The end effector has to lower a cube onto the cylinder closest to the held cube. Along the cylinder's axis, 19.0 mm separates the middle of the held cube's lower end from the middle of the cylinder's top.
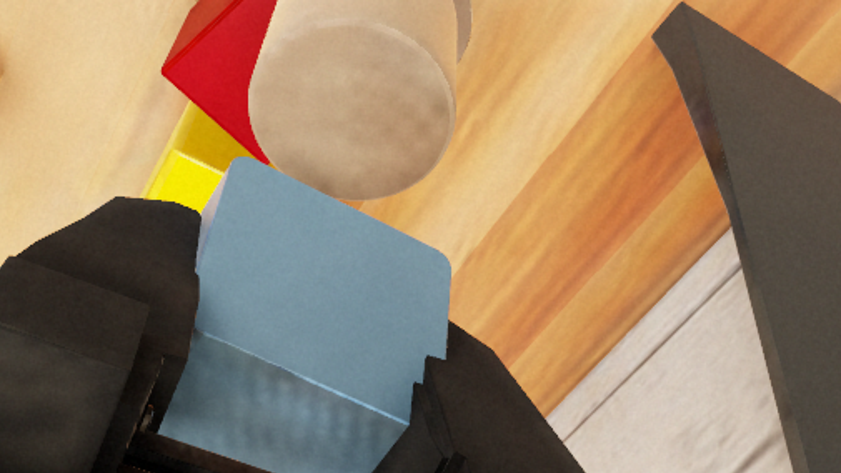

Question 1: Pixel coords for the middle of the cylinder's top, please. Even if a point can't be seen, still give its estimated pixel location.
(350, 118)

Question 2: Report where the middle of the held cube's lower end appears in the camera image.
(295, 275)

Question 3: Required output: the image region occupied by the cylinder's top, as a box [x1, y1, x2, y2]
[247, 21, 454, 204]

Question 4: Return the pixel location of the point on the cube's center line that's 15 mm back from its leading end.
(276, 361)

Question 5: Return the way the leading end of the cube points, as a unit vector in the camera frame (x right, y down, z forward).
[0.09, -0.70, 0.71]

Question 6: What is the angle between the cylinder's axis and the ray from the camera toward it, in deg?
30

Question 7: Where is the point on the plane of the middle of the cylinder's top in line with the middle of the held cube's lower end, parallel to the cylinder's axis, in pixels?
(312, 194)

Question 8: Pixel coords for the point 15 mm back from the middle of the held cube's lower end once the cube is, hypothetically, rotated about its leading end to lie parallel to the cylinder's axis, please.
(279, 352)

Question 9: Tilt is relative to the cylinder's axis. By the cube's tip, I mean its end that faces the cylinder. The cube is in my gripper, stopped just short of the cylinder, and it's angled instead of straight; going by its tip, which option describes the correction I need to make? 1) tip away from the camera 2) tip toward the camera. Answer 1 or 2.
1

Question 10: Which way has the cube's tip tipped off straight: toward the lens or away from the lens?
Toward the lens, by 6°.

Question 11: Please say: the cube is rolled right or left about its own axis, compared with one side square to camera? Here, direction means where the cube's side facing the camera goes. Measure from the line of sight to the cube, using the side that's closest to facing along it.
Right

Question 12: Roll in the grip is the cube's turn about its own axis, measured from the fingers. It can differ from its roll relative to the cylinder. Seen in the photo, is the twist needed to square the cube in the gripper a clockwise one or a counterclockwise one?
It's a counterclockwise twist.

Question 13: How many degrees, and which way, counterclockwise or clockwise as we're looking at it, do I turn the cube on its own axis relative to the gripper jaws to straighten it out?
6 degrees counterclockwise

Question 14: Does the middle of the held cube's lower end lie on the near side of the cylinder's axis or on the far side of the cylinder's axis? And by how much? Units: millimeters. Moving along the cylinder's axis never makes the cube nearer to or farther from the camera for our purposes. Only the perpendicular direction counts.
13.6 mm to the far side

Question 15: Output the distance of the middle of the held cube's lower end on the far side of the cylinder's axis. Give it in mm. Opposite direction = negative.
13.6

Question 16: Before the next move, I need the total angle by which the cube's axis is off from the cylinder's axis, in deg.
6

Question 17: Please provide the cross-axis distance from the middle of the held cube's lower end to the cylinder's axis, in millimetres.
13.9
